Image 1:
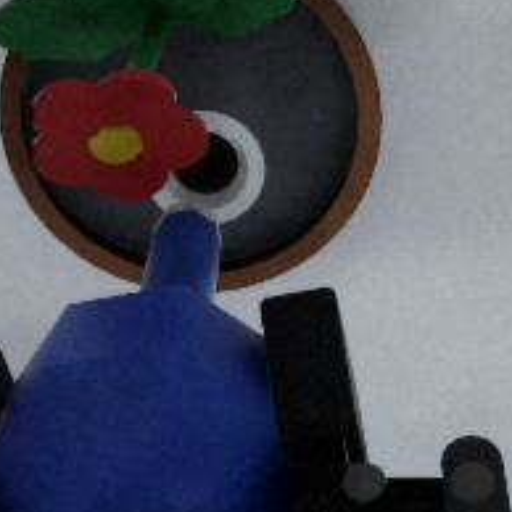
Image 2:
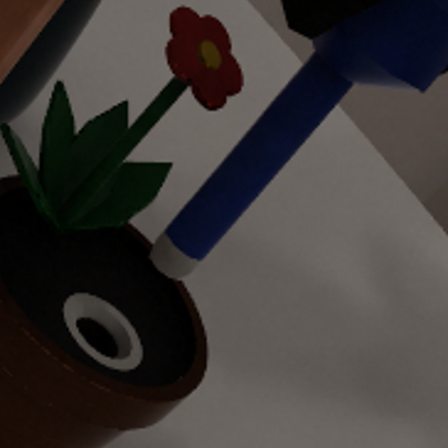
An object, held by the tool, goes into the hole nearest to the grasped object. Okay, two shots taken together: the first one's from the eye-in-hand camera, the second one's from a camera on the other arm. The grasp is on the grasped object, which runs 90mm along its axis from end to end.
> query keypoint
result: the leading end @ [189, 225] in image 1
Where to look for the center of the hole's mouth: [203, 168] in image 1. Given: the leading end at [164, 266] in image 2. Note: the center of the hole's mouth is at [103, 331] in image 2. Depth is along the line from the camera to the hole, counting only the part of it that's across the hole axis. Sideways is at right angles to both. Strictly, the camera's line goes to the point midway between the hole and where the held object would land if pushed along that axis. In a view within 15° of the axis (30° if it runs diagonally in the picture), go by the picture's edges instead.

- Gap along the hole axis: 23.0 mm
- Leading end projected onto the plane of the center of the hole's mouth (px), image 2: [102, 330]

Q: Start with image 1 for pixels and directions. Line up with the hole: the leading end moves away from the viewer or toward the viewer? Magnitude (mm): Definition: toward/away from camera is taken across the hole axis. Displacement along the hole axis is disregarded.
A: 0.0 mm
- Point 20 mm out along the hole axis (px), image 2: [157, 275]

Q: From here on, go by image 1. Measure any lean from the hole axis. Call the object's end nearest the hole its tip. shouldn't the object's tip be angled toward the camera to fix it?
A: yes

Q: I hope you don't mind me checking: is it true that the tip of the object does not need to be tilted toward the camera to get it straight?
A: No
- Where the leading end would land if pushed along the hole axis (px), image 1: [202, 167]
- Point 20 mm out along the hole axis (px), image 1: [192, 217]
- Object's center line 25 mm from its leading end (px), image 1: [178, 285]

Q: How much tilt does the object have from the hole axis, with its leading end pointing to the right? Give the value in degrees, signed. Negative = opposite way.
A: -1

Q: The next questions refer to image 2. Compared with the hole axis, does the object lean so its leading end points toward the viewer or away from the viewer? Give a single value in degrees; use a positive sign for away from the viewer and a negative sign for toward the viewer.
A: -6

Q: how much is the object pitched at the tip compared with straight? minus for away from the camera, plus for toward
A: +6°

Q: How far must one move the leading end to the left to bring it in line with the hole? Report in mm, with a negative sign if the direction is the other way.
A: -0.2
